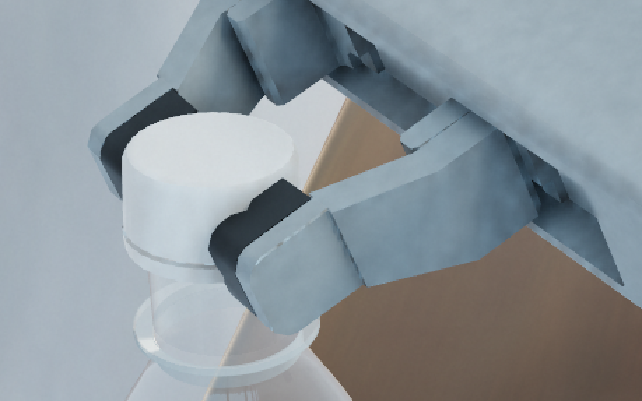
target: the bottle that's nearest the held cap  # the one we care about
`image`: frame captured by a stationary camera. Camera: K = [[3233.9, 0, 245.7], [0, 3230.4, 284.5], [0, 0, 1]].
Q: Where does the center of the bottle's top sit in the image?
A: (226, 316)

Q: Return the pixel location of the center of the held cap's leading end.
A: (213, 241)

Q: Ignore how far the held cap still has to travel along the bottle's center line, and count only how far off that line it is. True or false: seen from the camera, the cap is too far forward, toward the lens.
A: False

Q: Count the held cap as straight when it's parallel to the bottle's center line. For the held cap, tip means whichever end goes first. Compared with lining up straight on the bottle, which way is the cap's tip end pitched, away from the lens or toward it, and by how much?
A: Toward the lens, 2°

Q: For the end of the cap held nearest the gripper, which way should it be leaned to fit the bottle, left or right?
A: left

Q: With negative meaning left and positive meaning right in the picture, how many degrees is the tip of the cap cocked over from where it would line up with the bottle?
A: -3°

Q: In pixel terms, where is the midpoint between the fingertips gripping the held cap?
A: (171, 241)

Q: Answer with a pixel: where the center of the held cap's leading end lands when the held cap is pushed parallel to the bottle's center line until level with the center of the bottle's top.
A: (218, 310)
